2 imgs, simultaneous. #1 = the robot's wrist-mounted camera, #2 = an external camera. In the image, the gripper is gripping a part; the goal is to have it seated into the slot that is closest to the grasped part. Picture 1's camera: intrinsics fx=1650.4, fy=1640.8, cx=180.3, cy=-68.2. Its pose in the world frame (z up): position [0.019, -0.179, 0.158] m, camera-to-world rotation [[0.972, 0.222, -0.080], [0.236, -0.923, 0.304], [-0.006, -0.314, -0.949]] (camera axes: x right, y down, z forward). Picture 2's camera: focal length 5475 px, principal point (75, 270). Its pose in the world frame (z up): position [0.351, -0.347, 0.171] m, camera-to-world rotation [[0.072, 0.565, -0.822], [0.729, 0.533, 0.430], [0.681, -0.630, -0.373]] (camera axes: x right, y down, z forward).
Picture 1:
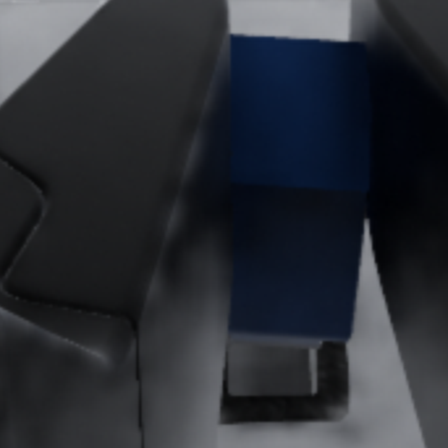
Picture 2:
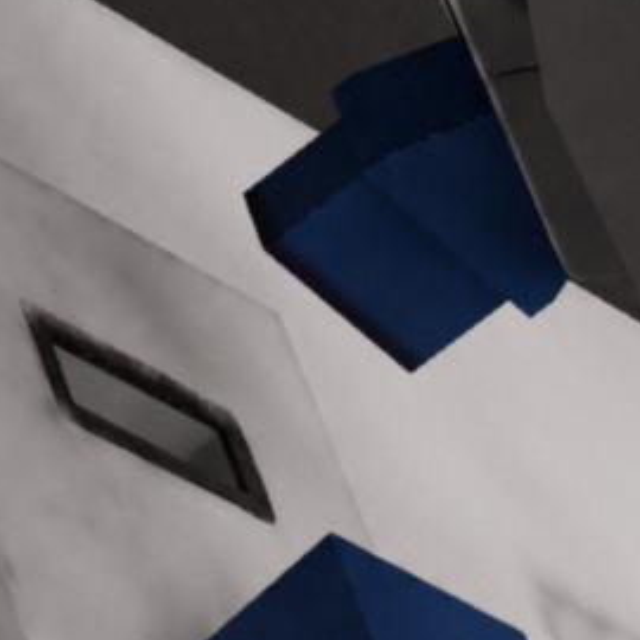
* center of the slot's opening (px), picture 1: (269, 278)
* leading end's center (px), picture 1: (280, 224)
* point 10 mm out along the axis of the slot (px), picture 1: (275, 263)
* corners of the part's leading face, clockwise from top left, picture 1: (243, 107), (328, 113), (319, 349), (229, 343)
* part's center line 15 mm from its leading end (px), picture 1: (288, 166)
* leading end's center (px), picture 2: (327, 284)
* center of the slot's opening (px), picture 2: (150, 414)
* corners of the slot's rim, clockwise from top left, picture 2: (47, 331), (224, 425), (251, 496), (73, 403)
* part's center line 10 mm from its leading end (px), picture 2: (432, 204)
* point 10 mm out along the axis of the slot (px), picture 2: (243, 330)
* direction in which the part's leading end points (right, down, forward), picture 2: [-0.76, 0.59, 0.29]
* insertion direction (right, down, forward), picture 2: [-0.68, 0.63, 0.37]
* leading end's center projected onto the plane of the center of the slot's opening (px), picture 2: (170, 426)
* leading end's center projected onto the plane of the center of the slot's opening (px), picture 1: (270, 253)

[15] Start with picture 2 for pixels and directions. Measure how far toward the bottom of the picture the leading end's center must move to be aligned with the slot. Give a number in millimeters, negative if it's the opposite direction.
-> -2

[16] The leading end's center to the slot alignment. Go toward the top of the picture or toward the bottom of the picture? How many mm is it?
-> 2 mm up

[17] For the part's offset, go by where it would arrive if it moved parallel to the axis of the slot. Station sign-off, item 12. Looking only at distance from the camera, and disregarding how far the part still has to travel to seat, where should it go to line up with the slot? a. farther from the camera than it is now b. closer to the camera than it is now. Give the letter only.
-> b

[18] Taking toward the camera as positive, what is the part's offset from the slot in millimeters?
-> -1 mm

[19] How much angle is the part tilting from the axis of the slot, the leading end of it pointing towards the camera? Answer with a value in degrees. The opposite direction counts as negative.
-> 5

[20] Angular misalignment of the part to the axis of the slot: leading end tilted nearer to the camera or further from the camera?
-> nearer

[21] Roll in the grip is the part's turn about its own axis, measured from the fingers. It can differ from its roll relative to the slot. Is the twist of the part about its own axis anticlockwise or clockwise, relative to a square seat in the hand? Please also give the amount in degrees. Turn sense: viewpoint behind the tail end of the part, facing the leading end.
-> 6 degrees clockwise
